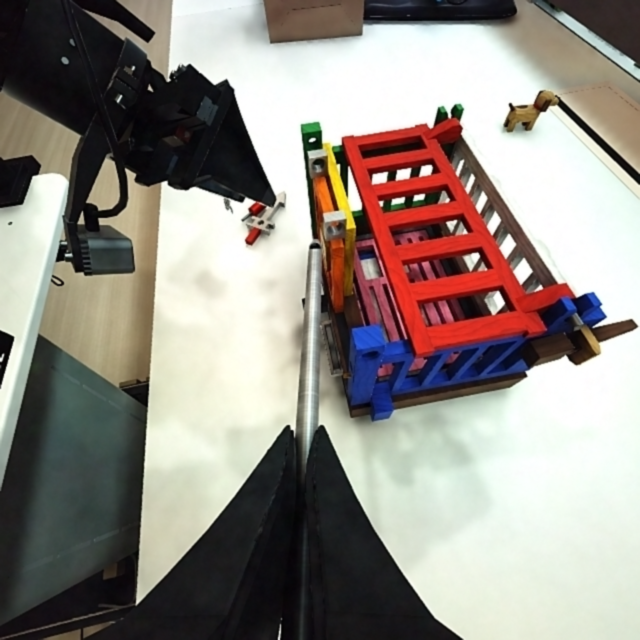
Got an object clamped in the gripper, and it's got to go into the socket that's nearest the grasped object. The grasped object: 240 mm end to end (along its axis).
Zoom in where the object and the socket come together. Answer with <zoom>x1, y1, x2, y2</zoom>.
<zoom>250, 180, 360, 290</zoom>
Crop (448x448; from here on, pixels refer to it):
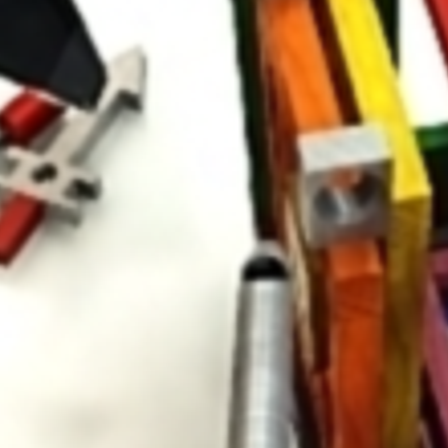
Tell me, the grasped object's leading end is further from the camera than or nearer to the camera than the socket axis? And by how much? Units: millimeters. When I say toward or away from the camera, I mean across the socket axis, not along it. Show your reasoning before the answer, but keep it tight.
Leading end at (267,252), socket at (349,197)
Gap along the axis ≈ 12.7 mm
Pushed straight in, it lands at (254,191)
Its miss has a component of 30.7 px nearer to the camera
Scale that way ≈ 4.69 px/mm
Offset = 30.7 / 4.69 = 6.5 mm
Answer: nearer, 6.5 mm
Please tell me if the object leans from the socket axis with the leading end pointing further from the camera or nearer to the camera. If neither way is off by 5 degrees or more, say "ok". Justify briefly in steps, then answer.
Leading end at (267,252)
30 mm back along its center line: (262,377)
If it were straight, that would be at (303,414)
The difference has a component of 37.5 px nearer to the camera
At about 4.45 px/mm, that's 37.5 / 4.45 = 8.4 mm
Its rear end leans asin(8.4 / 30) = 16° that way, so its leading end points further from the camera
Answer: further
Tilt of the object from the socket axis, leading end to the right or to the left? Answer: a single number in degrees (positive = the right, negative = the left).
7
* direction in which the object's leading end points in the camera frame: [0.02, -0.72, 0.69]
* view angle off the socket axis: 46 degrees
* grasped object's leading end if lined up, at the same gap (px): (365,257)
